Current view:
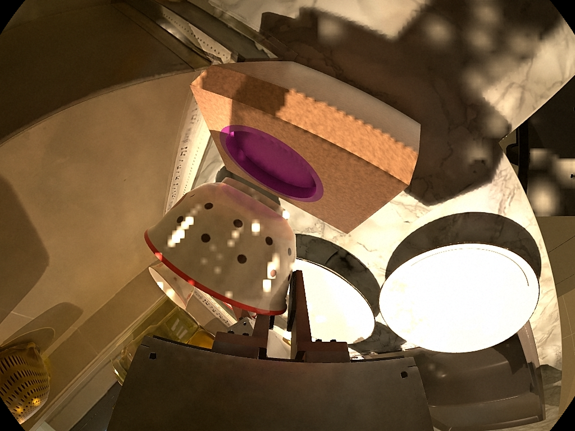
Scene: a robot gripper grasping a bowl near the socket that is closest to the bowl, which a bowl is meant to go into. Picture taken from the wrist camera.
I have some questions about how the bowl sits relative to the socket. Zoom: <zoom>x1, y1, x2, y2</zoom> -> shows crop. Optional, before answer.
<zoom>170, 110, 370, 310</zoom>
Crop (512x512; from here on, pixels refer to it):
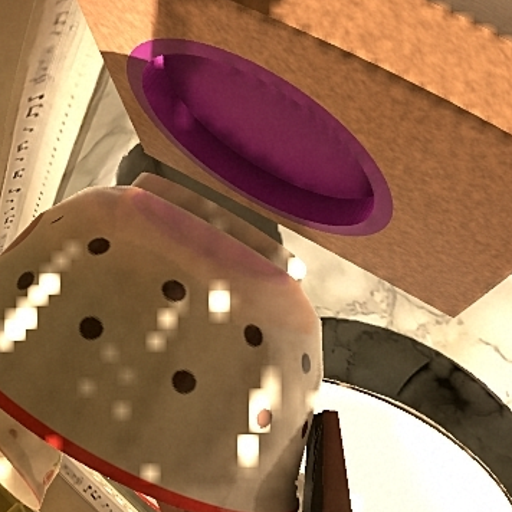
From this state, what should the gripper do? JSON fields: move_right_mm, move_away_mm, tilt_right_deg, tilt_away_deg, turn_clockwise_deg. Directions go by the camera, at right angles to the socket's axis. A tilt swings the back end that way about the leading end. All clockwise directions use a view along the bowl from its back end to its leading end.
{"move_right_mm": -4.5, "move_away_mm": -6.6, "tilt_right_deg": -2, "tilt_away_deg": -8, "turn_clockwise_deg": 0}
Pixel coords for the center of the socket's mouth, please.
(252, 148)
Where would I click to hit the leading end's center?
(223, 223)
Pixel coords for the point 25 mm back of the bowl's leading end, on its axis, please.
(178, 300)
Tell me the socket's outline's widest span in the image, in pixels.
270
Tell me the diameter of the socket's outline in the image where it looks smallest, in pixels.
105
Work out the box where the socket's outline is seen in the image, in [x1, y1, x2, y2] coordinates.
[141, 53, 374, 226]
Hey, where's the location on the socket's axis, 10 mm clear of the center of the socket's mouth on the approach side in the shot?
(234, 176)
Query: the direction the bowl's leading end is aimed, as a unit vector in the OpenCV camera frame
[0.49, -0.87, 0.11]
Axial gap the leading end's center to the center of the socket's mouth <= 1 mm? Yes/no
No
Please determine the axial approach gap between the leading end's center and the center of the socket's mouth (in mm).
21
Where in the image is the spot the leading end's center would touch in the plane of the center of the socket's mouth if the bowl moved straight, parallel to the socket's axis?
(261, 163)
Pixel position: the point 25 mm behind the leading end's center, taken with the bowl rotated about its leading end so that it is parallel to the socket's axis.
(175, 298)
